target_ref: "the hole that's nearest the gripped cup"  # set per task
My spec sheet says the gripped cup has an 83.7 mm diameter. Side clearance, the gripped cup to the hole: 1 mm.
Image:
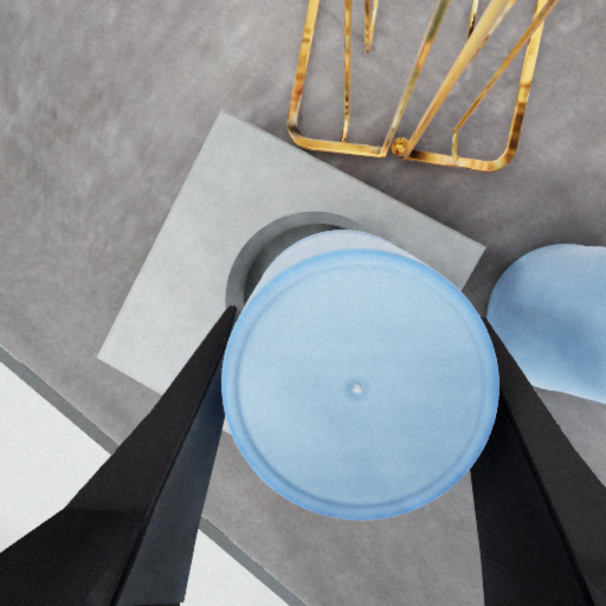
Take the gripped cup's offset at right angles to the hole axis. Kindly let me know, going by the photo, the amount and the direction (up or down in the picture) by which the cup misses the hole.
Down, 10 mm
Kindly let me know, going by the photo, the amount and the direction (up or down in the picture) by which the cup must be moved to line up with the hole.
Up, 10 mm
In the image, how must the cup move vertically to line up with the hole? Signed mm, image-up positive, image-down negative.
+10 mm
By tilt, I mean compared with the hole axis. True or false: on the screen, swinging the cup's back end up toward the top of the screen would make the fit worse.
False
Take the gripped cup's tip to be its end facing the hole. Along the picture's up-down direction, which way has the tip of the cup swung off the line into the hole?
Upward
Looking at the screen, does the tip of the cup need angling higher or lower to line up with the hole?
Lower
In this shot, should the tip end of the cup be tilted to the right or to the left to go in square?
It should be tilted to the right.
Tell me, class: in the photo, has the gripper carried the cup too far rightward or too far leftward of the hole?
It has carried it too far rightward.
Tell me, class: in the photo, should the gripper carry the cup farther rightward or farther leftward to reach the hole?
It should carry it farther leftward.
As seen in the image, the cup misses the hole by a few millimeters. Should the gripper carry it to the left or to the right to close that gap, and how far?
To the left, 14 mm
